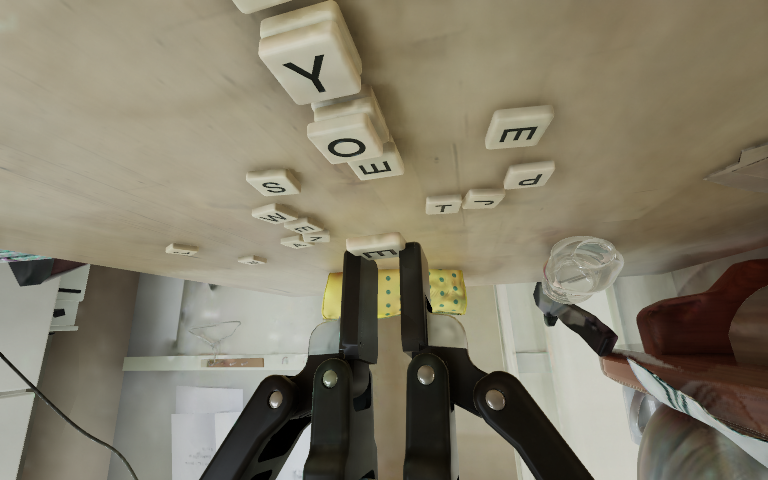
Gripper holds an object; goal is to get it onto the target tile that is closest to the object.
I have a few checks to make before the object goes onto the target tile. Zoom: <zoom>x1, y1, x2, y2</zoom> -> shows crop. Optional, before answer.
<zoom>300, 120, 440, 260</zoom>
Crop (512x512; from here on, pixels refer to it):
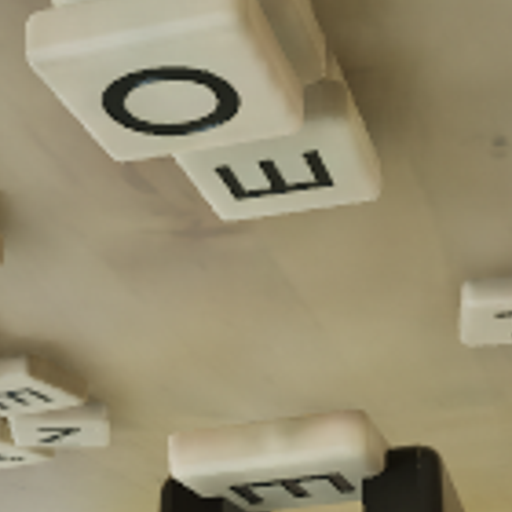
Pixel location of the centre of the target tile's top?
(278, 176)
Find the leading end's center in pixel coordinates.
(289, 445)
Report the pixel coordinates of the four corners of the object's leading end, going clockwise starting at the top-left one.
(163, 432), (363, 405), (400, 457), (227, 478)
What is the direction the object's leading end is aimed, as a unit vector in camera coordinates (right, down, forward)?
[-0.06, -0.96, 0.28]
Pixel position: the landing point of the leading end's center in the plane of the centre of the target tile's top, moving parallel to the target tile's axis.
(280, 174)
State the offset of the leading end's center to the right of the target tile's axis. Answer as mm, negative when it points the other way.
0.2
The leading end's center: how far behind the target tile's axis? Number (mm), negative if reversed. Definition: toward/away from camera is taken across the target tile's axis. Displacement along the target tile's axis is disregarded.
-0.3
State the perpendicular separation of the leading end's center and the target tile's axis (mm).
0.4 mm
